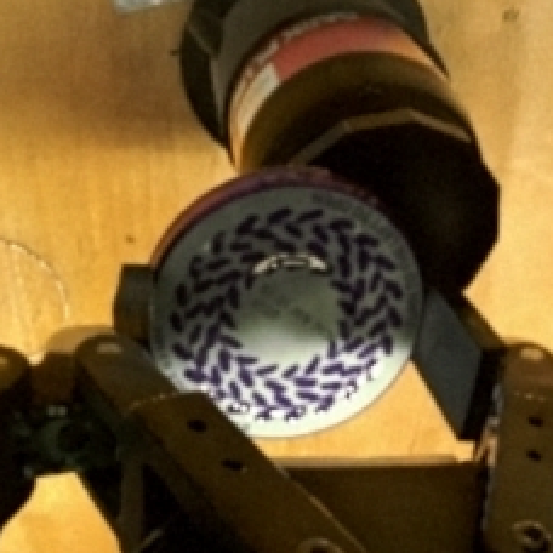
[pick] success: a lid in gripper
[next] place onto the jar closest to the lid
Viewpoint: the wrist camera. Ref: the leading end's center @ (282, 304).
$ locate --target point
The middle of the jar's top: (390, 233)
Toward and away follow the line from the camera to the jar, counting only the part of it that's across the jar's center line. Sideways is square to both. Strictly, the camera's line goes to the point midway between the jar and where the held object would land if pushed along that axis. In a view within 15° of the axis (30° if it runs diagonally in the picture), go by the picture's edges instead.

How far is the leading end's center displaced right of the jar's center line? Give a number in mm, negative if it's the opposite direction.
-30
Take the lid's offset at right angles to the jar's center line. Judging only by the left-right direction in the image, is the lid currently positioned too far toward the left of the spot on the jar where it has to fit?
Yes
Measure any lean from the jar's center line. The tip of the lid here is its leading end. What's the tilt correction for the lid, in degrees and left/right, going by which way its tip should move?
6.8° right
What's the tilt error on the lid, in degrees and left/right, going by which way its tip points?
6.8° left
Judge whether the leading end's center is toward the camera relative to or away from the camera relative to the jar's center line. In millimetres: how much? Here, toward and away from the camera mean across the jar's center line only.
away, 1 mm
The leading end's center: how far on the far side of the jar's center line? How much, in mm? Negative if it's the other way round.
1
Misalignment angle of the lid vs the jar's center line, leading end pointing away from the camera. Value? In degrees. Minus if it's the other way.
11.1
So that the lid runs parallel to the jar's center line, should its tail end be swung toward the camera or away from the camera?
away
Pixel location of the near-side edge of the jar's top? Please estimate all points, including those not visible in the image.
(363, 126)
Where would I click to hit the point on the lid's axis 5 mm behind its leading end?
(286, 313)
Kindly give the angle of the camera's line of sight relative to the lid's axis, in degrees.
26.8 deg
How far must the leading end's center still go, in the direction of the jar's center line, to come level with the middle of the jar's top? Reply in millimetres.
14 mm
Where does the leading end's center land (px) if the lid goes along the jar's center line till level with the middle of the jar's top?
(277, 271)
